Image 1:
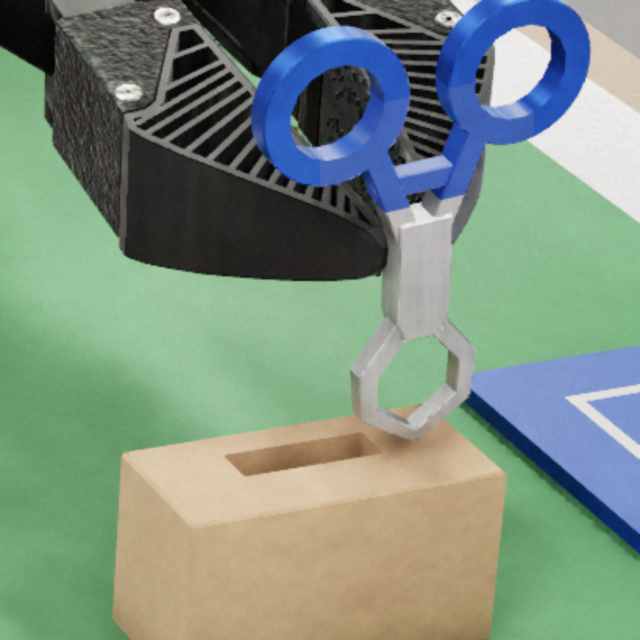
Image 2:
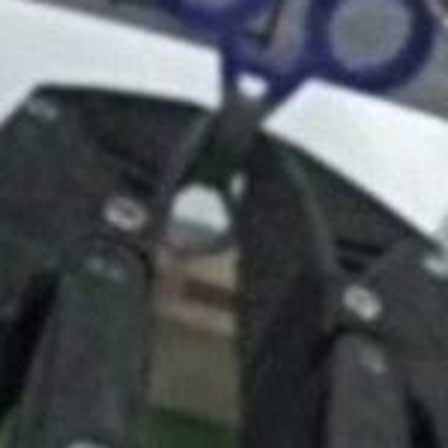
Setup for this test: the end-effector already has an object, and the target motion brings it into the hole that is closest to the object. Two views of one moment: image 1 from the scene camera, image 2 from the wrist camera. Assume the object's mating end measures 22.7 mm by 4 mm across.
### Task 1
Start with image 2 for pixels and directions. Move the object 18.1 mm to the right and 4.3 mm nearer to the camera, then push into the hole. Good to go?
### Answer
No. Tilt the object's tail end 4.9° to the left and 4.5° nearer to the camera, pivoting on its bottom. Then make that move, and guide it straight in.
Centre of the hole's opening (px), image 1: (303, 454)
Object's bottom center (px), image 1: (410, 436)
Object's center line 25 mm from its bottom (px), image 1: (414, 313)
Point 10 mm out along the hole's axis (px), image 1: (307, 403)
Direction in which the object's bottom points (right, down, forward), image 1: [0.02, 0.84, 0.54]
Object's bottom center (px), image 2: (176, 255)
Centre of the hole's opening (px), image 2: (238, 302)
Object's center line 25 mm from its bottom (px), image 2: (213, 173)
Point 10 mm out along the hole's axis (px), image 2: (251, 273)
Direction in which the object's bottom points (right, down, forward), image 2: [-0.36, 0.81, 0.46]
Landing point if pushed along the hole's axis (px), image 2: (173, 265)
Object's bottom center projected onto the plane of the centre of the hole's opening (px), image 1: (408, 455)
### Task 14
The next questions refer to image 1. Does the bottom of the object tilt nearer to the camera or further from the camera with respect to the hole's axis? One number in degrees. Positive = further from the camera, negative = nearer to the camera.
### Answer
+6.0
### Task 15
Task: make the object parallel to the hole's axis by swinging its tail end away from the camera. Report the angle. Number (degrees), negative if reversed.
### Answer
+6.0
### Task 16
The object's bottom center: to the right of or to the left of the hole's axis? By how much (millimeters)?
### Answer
18.3 mm right
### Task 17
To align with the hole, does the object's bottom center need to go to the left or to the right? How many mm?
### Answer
18.3 mm left
